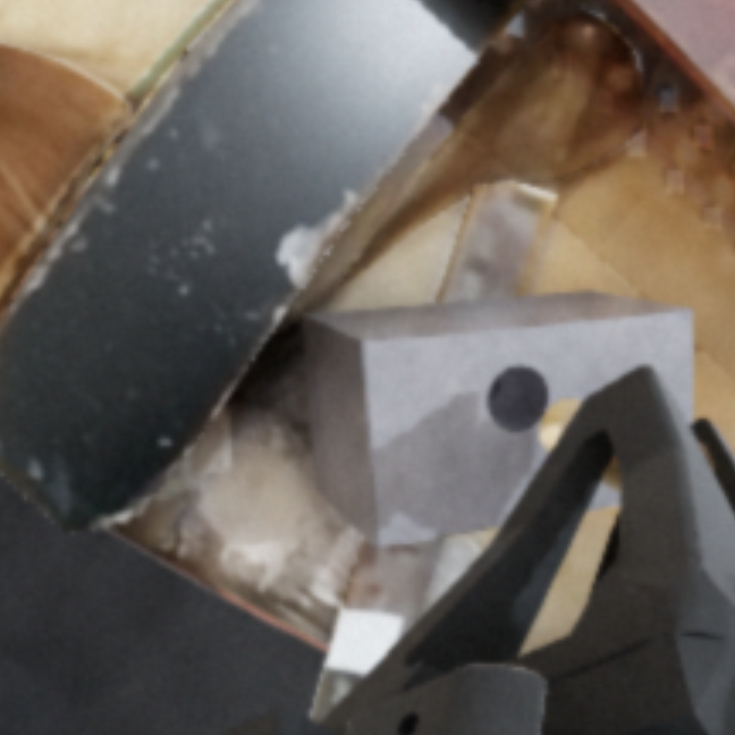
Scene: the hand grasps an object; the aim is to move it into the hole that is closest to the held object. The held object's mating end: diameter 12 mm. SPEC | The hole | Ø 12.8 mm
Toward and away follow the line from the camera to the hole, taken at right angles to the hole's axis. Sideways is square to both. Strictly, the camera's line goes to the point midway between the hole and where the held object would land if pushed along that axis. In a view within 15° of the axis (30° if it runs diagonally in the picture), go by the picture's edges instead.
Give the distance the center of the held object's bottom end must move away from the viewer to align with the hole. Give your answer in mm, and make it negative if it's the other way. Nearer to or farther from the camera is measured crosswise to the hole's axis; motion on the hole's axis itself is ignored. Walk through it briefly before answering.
Leading end at [565, 428], hole at [518, 399]
Gap along the axis ≈ 13.7 mm
Pushed straight in, it lands at [533, 414]
Its miss has a component of 19.6 px away from the viewer
Scale that way ≈ 4.66 px/mm
Offset = 19.6 / 4.66 = 4.2 mm
=> -4.2
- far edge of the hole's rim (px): [545, 410]
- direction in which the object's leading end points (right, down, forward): [-0.50, -0.12, 0.86]
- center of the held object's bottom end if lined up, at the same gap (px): [550, 412]
